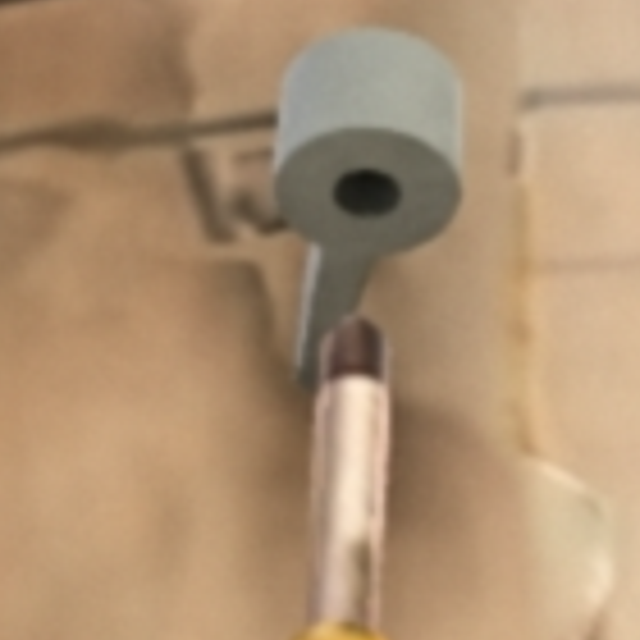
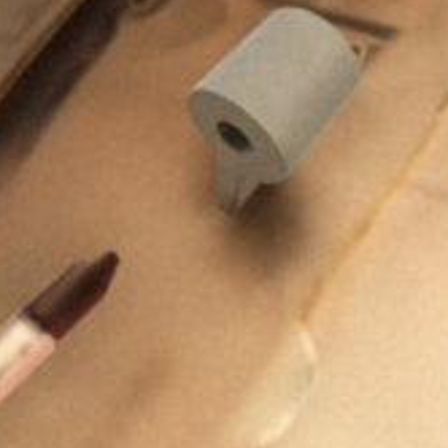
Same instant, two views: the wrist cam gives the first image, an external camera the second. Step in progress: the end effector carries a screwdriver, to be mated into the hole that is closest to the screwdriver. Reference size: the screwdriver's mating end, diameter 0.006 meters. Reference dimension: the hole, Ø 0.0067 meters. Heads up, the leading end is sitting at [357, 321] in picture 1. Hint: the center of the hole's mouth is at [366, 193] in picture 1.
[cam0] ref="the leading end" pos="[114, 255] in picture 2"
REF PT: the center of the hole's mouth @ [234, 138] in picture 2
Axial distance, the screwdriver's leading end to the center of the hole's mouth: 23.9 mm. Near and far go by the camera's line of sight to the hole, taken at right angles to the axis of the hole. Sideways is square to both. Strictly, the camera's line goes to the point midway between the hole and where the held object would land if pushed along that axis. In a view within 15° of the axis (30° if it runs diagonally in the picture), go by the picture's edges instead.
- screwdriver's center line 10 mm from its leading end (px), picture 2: [58, 309]
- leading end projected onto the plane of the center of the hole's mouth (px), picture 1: [364, 175]
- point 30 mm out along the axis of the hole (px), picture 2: [90, 298]
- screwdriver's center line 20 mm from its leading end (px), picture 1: [350, 440]
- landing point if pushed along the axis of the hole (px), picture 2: [232, 127]

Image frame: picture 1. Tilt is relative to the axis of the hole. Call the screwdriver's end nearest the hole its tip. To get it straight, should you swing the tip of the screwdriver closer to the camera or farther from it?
closer

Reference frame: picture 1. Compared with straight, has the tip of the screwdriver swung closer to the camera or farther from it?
farther
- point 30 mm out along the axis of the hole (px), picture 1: [357, 383]

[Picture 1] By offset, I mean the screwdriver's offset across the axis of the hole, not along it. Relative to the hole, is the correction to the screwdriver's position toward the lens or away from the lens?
Away from the lens

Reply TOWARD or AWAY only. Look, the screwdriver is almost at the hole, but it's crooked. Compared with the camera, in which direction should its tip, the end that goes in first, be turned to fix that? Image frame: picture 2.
TOWARD

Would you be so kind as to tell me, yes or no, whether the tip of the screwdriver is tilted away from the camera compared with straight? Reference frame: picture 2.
Yes
